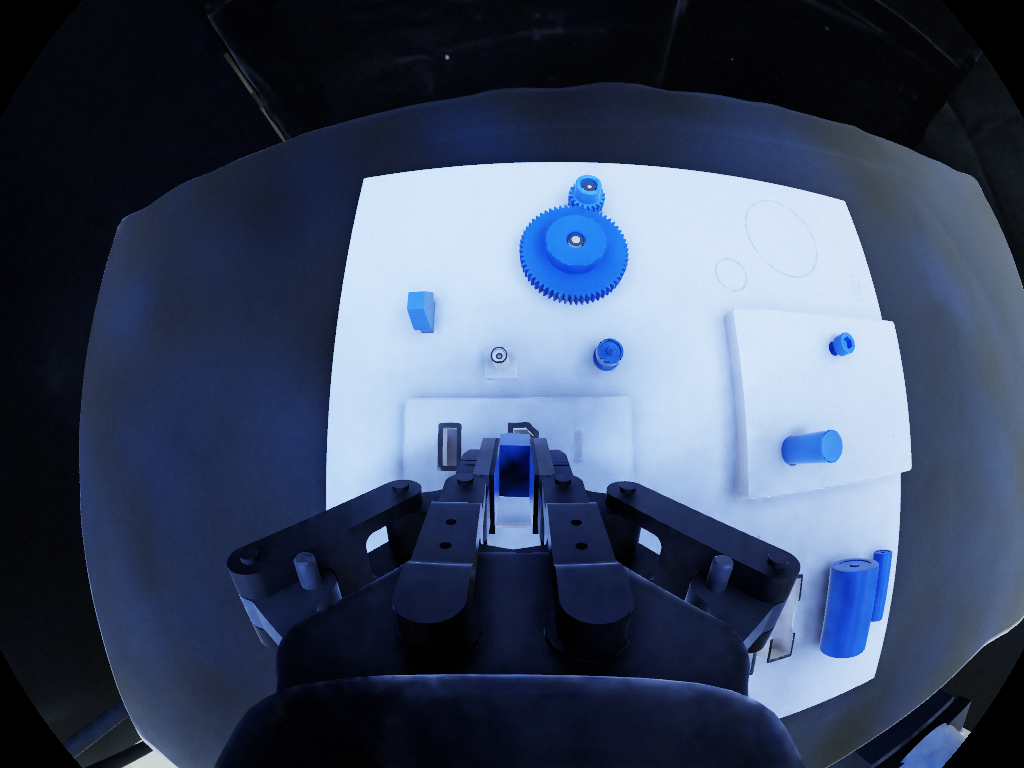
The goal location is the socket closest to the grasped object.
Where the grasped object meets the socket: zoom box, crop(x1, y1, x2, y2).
crop(460, 400, 560, 500)
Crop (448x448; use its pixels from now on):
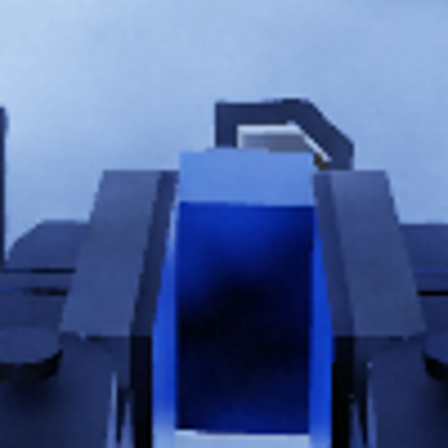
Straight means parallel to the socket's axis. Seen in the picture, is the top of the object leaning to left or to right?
right
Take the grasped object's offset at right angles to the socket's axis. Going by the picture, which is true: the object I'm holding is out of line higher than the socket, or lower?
lower
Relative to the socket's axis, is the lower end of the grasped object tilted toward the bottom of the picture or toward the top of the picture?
Up
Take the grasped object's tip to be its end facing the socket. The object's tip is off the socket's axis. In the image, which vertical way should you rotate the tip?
Down
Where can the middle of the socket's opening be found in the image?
(281, 208)
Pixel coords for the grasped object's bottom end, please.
(242, 228)
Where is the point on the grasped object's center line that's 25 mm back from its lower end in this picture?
(243, 314)
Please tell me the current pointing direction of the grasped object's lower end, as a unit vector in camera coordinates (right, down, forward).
[0.00, -0.13, 0.99]
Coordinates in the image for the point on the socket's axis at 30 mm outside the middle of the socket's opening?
(270, 196)
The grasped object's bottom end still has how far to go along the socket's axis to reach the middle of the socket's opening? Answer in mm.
Hard to tell from nearly end-on: about 11 to 32 mm. A side view would help.
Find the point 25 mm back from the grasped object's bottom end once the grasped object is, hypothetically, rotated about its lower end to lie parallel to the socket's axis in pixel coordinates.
(226, 220)
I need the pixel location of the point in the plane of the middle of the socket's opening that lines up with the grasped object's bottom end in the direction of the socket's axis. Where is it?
(252, 232)
